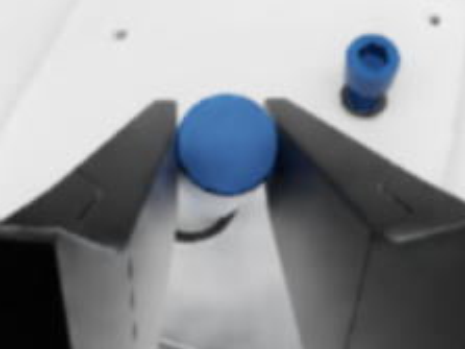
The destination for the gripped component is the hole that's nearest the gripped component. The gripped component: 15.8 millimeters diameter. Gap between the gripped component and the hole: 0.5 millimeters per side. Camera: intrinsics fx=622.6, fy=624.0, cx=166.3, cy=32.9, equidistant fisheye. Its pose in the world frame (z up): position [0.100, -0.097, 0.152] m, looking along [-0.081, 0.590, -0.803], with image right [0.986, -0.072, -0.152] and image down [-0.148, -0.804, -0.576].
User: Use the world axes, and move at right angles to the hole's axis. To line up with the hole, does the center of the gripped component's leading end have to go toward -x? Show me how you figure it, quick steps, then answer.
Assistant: Move to the right ≈ -5.2 mm, along [0.99, 0.16, 0.00]
Move away from the viewer ≈ -0.1 mm, along [-0.16, 0.99, 0.00]
x: -5.2 × 0.99 + -0.1 × -0.16 = -5.1 mm
=> Yes
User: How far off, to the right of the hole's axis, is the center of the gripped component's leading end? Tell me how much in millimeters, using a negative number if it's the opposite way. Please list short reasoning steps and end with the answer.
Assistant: Lower end at (211, 184), hole at (191, 198)
Gap along the axis ≈ 4.9 mm
Pushed straight in, it lands at (213, 192)
Its miss has a component of 22.3 px to the right
Scale that way ≈ 4.28 px/mm
Offset = 22.3 / 4.28 = 5.2 mm
=> 5.2
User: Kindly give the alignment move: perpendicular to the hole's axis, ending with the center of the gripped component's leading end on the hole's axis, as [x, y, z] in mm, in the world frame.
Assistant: [-5.1, -0.9, 0.0]
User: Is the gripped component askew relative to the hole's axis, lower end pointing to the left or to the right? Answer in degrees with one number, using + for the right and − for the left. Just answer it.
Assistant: -4
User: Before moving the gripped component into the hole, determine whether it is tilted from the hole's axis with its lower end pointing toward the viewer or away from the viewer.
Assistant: Away
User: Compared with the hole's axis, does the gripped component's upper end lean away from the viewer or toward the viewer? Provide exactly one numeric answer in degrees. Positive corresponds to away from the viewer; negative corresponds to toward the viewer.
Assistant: -16
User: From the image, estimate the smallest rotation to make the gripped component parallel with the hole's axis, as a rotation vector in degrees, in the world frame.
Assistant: [-15, -6, 0]
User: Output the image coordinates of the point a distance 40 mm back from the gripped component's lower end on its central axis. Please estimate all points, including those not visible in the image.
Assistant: (223, 154)
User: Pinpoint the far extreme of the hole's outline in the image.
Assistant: (183, 166)
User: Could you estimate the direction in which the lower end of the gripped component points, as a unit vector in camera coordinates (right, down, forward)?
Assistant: [0.02, 0.36, 0.93]
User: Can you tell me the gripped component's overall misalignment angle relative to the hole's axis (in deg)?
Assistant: 16°
